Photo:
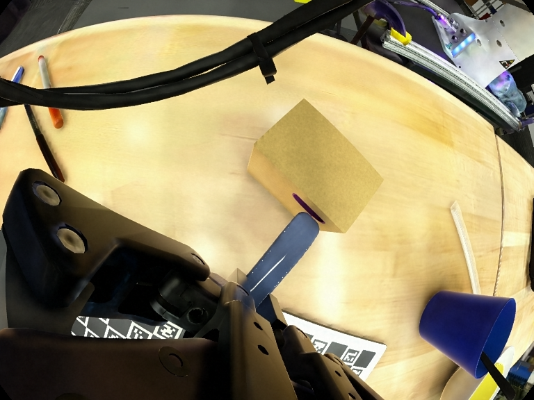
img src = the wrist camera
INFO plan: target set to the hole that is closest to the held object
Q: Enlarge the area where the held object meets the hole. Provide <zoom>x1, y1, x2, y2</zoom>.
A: <zoom>210, 170, 360, 320</zoom>
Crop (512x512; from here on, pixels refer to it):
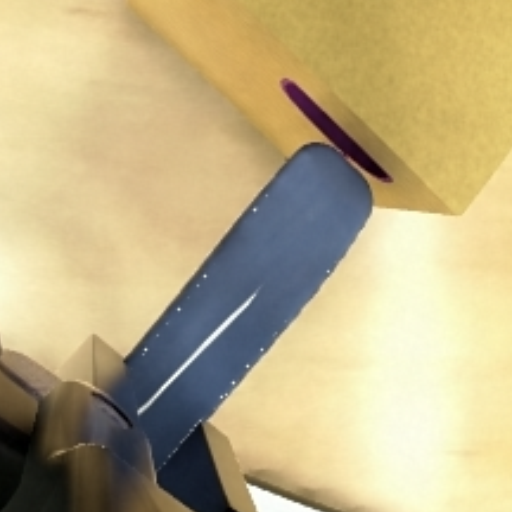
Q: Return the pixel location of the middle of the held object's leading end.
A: x=348, y=162
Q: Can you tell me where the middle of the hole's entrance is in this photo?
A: x=333, y=132
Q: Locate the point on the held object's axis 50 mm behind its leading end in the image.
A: x=162, y=392
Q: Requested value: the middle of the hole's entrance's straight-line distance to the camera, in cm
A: 13.4 cm
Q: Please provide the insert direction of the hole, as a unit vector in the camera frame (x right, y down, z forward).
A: [0.67, -0.72, 0.17]
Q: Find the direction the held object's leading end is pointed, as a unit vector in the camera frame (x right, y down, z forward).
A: [0.63, -0.70, 0.33]
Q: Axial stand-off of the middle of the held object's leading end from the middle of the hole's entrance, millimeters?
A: 2 mm
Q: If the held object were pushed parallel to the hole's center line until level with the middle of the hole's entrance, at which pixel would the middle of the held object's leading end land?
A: x=357, y=152
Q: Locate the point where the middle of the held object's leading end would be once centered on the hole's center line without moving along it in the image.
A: x=324, y=142
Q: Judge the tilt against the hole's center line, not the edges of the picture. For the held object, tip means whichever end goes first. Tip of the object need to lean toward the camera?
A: Yes
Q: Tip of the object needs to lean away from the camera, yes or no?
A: No
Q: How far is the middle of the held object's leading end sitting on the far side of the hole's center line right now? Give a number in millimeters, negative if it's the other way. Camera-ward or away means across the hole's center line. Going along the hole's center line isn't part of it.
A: 0
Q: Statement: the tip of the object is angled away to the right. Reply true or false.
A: false
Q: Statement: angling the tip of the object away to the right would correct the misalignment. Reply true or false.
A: true
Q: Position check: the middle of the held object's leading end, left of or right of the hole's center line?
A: Right
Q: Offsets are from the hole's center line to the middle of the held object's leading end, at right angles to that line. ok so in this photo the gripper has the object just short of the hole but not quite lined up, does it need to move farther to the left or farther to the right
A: farther to the left
